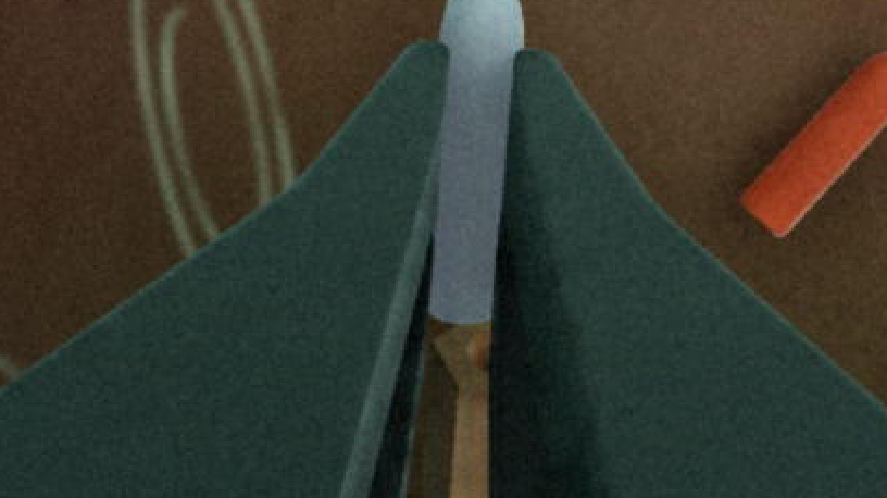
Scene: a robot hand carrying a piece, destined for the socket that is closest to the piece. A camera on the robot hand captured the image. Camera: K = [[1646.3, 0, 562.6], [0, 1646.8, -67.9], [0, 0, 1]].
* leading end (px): (461, 308)
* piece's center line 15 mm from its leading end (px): (474, 139)
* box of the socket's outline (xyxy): [467, 327, 552, 378]
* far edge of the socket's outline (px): (511, 327)
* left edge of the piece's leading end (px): (421, 305)
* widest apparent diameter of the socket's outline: 85 px
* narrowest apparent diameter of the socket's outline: 51 px
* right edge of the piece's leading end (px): (501, 311)
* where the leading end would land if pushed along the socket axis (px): (455, 391)
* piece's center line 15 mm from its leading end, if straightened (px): (473, 149)
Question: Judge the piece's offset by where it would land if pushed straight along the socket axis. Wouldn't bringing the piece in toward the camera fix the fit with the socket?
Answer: No
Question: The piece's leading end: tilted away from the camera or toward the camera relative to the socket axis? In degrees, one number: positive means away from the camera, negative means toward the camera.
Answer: -7
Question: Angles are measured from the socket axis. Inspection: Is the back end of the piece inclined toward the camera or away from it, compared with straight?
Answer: The back end is inclined 7° away from the camera.
